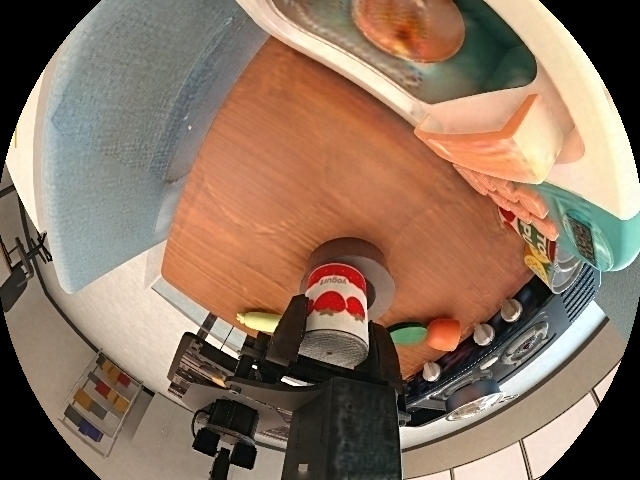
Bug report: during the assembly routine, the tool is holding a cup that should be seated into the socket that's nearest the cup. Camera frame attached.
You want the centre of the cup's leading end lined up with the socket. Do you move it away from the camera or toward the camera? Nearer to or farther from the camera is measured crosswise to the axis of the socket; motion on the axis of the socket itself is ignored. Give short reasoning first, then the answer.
Leading end at x=336, y=285, socket at x=347, y=296
Gap along the axis ≈ 4.5 mm
Pushed straight in, it lands at x=336, y=281
Its miss has a component of 15.4 px toward the camera
Scale that way ≈ 0.95 px/mm
Offset = 15.4 / 0.95 = 16.2 mm
Final answer: Away
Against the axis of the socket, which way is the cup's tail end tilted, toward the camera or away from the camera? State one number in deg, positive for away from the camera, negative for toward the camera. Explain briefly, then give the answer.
If it were straight, the cup would be seen about 38° from end-on
It's seen about 43° from end-on
Its tail end leans 43 - 38 = 5° away from the camera, so its leading end points toward the camera
Final answer: 5
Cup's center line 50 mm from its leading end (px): x=331, y=339
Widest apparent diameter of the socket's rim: 57 px
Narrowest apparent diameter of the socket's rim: 42 px
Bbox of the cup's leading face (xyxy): [308, 262, 365, 304]
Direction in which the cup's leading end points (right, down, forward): [0.12, -0.52, 0.85]
